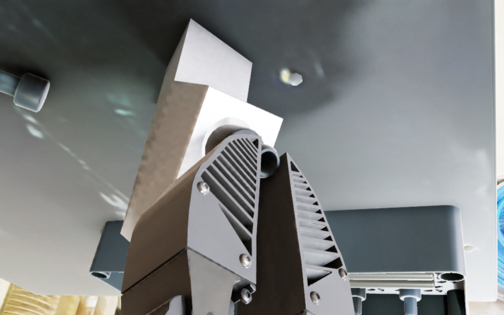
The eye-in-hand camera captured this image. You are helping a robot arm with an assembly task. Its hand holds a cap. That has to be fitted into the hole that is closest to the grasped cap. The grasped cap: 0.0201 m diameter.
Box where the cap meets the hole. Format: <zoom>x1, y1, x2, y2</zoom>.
<zoom>130, 60, 270, 200</zoom>
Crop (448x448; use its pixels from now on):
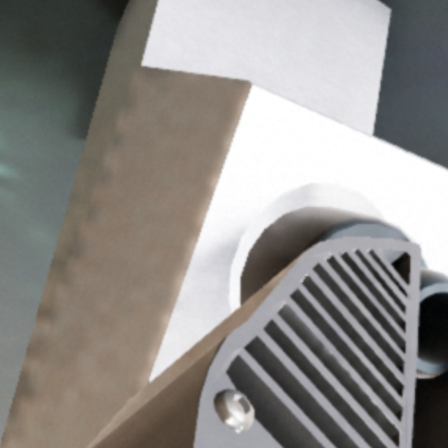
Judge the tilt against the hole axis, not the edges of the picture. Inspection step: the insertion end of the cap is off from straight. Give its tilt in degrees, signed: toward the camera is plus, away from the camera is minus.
-5°
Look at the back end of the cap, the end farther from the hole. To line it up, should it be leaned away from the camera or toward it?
Away
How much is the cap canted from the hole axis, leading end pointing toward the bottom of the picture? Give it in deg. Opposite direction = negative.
0
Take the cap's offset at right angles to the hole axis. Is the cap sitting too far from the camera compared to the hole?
No
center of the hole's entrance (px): (317, 281)
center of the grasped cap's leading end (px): (310, 285)
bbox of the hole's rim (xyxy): [229, 182, 398, 379]
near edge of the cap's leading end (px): (240, 262)
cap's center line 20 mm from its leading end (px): (389, 311)
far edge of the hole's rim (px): (393, 307)
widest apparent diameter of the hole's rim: 200 px
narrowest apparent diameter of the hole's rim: 166 px
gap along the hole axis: 4.4 mm
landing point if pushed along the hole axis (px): (292, 279)
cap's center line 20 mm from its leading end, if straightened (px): (401, 316)
